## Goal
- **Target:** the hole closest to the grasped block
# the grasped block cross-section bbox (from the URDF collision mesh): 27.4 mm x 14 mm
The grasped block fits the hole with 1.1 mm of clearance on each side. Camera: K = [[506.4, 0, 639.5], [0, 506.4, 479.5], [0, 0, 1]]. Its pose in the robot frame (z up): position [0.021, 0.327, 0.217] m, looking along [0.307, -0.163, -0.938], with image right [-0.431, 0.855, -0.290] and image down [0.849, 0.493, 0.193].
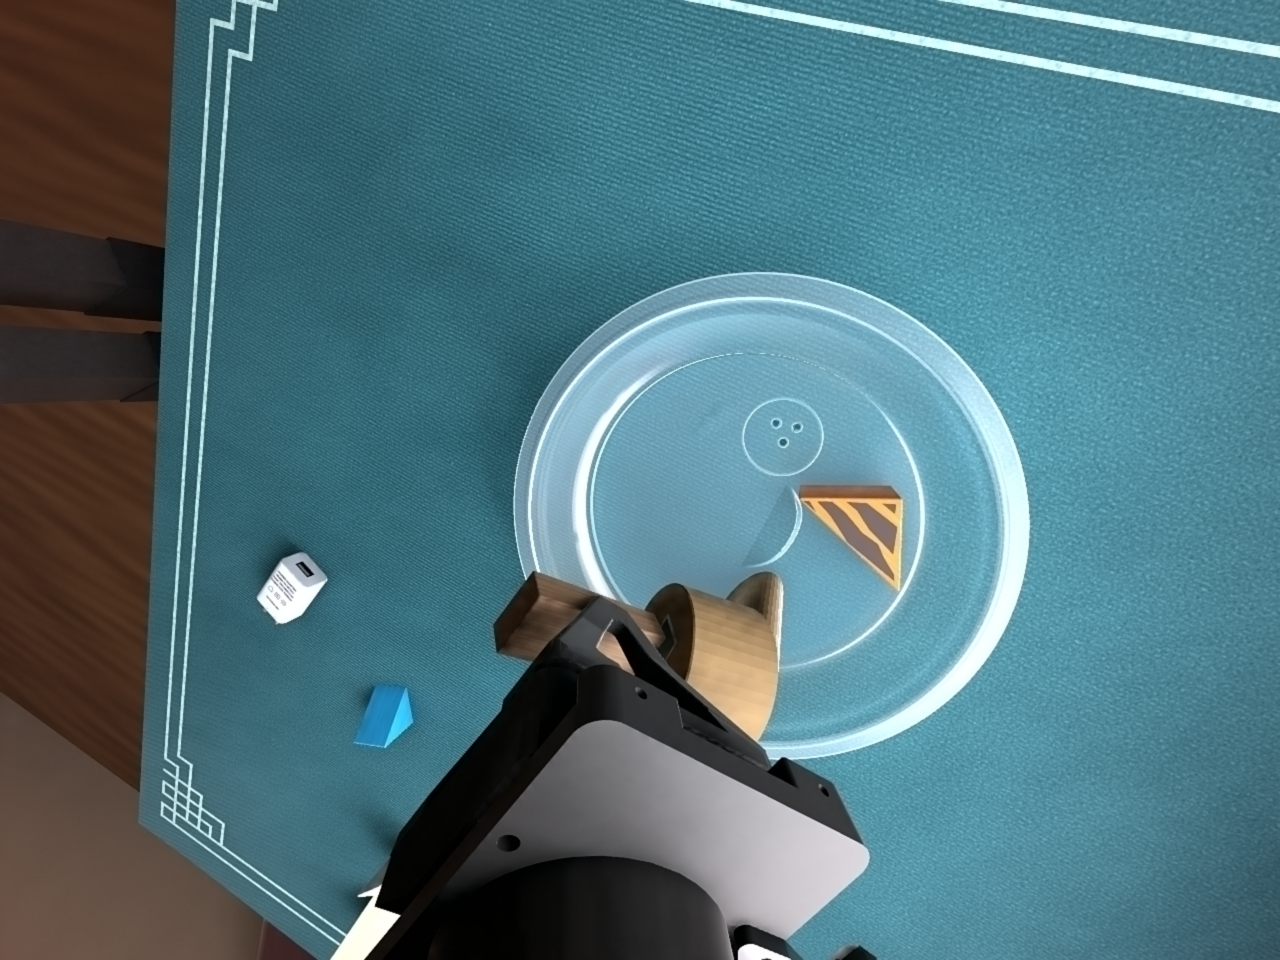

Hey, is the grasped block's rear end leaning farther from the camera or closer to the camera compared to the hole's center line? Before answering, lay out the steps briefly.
If it were straight, the grasped block would be seen about 68° from end-on
It's seen about 50° from end-on
Its rear end leans 68 - 50 = 18° closer to the camera, so its leading end points farther from the camera
So: closer
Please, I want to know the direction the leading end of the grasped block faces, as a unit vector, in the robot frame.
[0.19, 0.74, -0.65]
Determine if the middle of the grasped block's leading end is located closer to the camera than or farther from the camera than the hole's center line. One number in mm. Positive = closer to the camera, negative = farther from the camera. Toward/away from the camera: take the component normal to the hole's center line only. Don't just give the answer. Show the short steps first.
Leading end at [640, 649], hole at [654, 657]
Gap along the axis ≈ 6.8 mm
Pushed straight in, it lands at [655, 653]
Its miss has a component of 0.2 px farther from the camera
Scale that way ≈ 0.99 px/mm
Offset = 0.2 / 0.99 = 0.2 mm
So: -0.2
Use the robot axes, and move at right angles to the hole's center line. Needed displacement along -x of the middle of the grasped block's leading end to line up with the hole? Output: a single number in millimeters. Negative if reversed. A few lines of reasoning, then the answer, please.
Move down in the image ≈ 1.6 mm, along [0.79, 0.28, 0.54]
Move farther from the camera ≈ -0.2 mm, along [0.61, -0.36, -0.71]
x: 1.6 × 0.79 + -0.2 × 0.61 = 1.1 mm
So: -1.1
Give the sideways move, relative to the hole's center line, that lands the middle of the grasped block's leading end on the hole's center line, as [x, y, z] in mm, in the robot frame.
[1.1, 0.5, 1.0]
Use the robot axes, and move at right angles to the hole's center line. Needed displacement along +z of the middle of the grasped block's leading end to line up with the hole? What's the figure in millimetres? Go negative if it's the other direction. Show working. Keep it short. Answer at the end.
Move down in the image ≈ 1.6 mm, along [0.79, 0.28, 0.54]
Move farther from the camera ≈ -0.2 mm, along [0.61, -0.36, -0.71]
z: 1.6 × 0.54 + -0.2 × -0.71 = 1.0 mm
So: 1.0
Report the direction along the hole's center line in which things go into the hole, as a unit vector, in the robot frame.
[0.00, 0.89, -0.46]
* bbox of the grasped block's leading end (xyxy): [616, 613, 667, 686]
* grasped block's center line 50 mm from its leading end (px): [537, 617]
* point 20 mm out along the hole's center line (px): [610, 644]
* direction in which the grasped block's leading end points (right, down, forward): [0.73, 0.40, 0.54]
